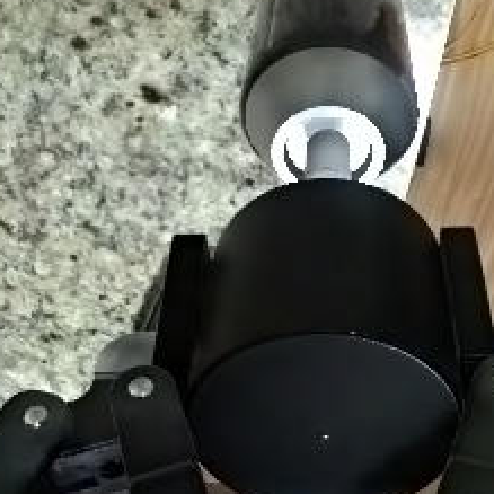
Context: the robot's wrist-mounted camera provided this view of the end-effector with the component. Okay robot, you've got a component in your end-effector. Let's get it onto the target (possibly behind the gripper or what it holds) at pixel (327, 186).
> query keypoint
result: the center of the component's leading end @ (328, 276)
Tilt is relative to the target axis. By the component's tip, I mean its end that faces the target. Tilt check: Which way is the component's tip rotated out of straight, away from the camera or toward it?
The tip is rotated 6° away from the camera.
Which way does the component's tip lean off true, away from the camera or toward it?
Away
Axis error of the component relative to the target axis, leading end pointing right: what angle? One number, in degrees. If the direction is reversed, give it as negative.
0
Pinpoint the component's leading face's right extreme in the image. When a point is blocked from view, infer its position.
(442, 279)
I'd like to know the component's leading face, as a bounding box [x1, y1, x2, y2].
[213, 177, 443, 358]
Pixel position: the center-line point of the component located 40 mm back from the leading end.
(323, 409)
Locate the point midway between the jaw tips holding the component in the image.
(326, 256)
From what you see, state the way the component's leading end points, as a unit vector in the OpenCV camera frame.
[0.05, -0.63, 0.77]
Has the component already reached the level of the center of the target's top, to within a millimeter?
No
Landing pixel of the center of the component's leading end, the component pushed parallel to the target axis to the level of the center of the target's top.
(329, 187)
